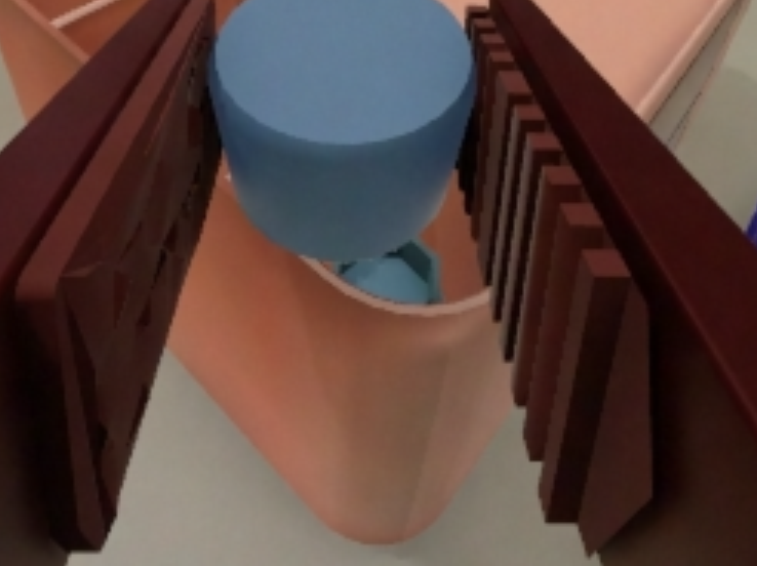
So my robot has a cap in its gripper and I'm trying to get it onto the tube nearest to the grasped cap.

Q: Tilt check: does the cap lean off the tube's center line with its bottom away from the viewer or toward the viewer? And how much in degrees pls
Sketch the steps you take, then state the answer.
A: Bottom at (340, 171)
20 mm back along its center line: (343, 51)
If it were straight, that would be at (348, 49)
The difference has a component of 2.7 px toward the viewer
At about 6.45 px/mm, that's 2.7 / 6.45 = 0.4 mm
Its back end leans asin(0.4 / 20) = 1° that way, so its bottom points away from the viewer
So: away, 1°

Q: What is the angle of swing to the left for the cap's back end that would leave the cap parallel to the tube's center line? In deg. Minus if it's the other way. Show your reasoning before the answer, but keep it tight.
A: Bottom at (340, 171)
20 mm back along its center line: (343, 51)
If it were straight, that would be at (348, 49)
The difference has a component of 4.3 px to the left
At about 9.64 px/mm, that's 4.3 / 9.64 = 0.4 mm
Its back end leans asin(0.4 / 20) = 1° that way, so its bottom points to the right
So: -1

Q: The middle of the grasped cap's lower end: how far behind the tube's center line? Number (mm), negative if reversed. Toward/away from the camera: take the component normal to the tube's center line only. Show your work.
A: Bottom at (340, 171), tube at (386, 273)
Gap along the axis ≈ 43.7 mm
Pushed straight on, it lands at (329, 343)
Its miss has a component of 77.1 px toward the viewer
Scale that way ≈ 5.71 px/mm
Offset = 77.1 / 5.71 = 13.5 mm
So: -13.5

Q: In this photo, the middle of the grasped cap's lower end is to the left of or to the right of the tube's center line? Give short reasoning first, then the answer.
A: Bottom at (340, 171), tube at (386, 273)
Gap along the axis ≈ 43.7 mm
Pushed straight on, it lands at (329, 343)
Its miss has a component of 48.3 px to the left
Scale that way ≈ 5.91 px/mm
Offset = 48.3 / 5.91 = 8.2 mm
So: left

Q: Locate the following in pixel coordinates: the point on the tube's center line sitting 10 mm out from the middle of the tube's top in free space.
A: (391, 241)

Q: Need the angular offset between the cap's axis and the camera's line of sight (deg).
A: 37°

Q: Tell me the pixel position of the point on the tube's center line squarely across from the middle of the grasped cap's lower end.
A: (412, 100)
